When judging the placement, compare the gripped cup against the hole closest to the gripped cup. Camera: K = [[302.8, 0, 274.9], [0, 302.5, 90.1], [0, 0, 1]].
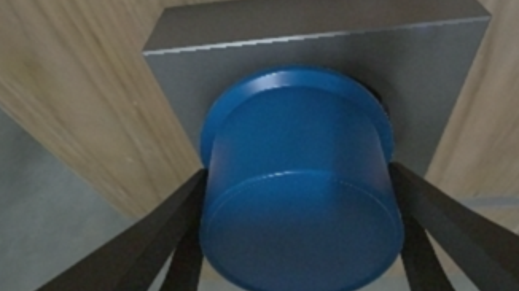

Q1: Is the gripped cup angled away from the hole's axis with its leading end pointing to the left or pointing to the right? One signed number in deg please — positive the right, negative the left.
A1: -1
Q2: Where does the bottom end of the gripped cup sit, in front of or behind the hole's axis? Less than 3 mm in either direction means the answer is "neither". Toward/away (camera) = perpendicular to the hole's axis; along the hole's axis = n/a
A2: in front
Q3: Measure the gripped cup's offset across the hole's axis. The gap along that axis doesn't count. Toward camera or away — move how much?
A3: 7.3 mm away from the camera.
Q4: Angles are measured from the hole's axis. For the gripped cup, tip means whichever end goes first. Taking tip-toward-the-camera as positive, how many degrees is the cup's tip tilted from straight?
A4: -16 degrees
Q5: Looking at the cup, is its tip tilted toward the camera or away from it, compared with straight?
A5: away
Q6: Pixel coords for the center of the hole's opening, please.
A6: (302, 134)
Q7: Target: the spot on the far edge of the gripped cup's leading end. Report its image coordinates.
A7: (299, 212)
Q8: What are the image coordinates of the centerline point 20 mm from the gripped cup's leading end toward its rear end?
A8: (297, 183)
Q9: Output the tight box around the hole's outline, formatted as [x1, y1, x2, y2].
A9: [217, 69, 390, 177]
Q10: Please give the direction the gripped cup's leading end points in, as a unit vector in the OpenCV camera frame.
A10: [0.02, -0.48, 0.88]
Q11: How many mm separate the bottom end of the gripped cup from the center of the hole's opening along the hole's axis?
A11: 13.7 mm
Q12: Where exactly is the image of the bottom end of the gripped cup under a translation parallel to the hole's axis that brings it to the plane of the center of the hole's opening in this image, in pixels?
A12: (294, 125)
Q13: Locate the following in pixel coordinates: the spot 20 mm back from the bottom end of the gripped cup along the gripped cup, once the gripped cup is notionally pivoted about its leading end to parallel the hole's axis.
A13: (297, 192)
